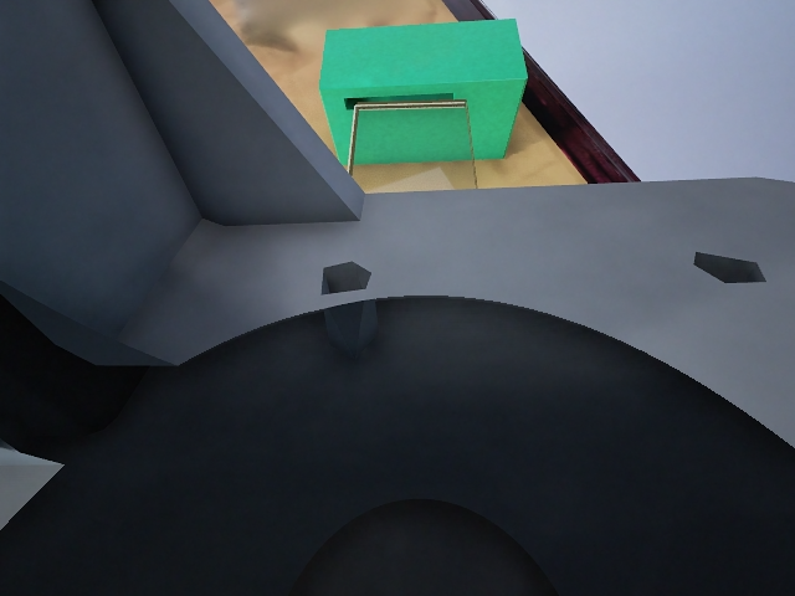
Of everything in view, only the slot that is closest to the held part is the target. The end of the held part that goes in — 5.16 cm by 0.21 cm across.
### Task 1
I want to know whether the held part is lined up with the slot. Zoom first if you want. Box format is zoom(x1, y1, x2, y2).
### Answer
zoom(250, 0, 540, 290)
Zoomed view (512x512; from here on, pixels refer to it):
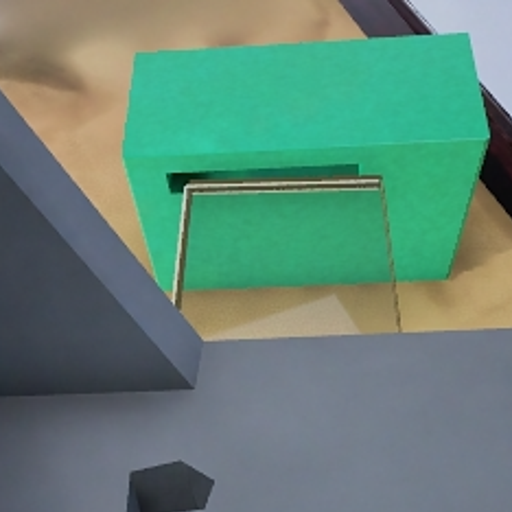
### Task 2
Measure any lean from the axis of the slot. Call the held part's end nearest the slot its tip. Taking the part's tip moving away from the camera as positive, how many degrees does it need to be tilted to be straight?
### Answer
-3°
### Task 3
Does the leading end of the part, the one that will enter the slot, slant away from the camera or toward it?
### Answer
away
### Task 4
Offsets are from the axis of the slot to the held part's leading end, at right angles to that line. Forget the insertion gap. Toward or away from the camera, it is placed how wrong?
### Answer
Too much toward the camera
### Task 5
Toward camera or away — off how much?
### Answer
13.0 mm toward the camera.
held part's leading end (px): x=284, y=179
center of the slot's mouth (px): x=263, y=179
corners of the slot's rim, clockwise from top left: x=165, y=173, x=362, y=163, x=360, y=184, x=170, y=193
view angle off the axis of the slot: 38 deg
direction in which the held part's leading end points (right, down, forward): [0.01, -0.90, 0.43]
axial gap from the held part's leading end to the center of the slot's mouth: 16.9 mm
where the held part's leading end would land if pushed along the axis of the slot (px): x=283, y=135
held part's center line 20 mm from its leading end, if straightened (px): x=285, y=236
